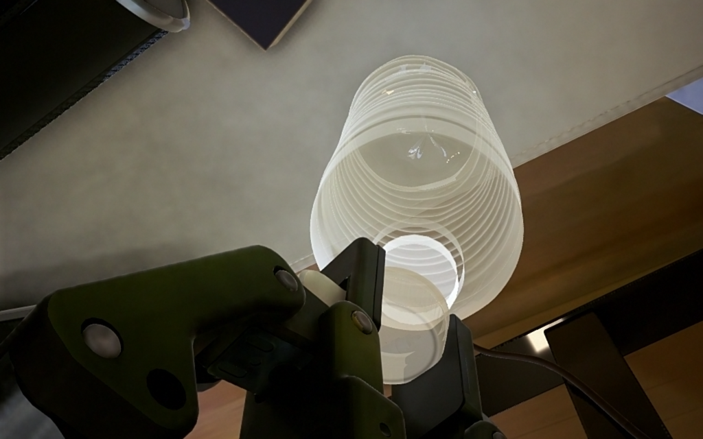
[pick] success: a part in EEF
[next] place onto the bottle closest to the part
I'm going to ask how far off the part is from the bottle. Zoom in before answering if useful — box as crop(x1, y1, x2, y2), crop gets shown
crop(280, 200, 510, 430)
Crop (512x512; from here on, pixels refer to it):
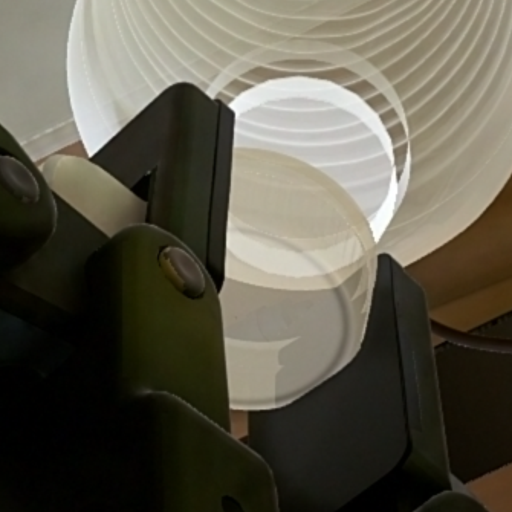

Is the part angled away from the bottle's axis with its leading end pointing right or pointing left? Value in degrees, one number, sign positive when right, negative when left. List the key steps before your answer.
Leading end at (249, 251)
10 mm back along its center line: (237, 309)
If it were straight, that would be at (246, 293)
The difference has a component of 7.9 px left
At about 9.59 px/mm, that's 7.9 / 9.59 = 0.8 mm
Its rear end leans asin(0.8 / 10) = 5° that way, so its leading end points right
So: 5

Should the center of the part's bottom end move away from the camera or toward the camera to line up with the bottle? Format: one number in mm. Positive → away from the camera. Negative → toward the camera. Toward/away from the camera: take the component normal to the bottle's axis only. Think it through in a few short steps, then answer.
Leading end at (249, 251), bottle at (298, 188)
Gap along the axis ≈ 4.8 mm
Pushed straight on, it lands at (251, 233)
Its miss has a component of 47.5 px away from the camera
Scale that way ≈ 8.22 px/mm
Offset = 47.5 / 8.22 = 5.8 mm
So: -5.8

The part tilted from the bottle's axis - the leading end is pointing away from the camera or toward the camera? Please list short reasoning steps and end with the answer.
If it were straight, the part would be seen about 26° from end-on
It's seen about 38° from end-on
Its rear end leans 38 - 26 = 12° away from the camera, so its leading end points toward the camera
So: toward
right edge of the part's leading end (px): (377, 266)
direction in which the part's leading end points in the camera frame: [0.17, -0.51, 0.85]
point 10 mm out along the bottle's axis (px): (297, 226)
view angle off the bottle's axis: 23°
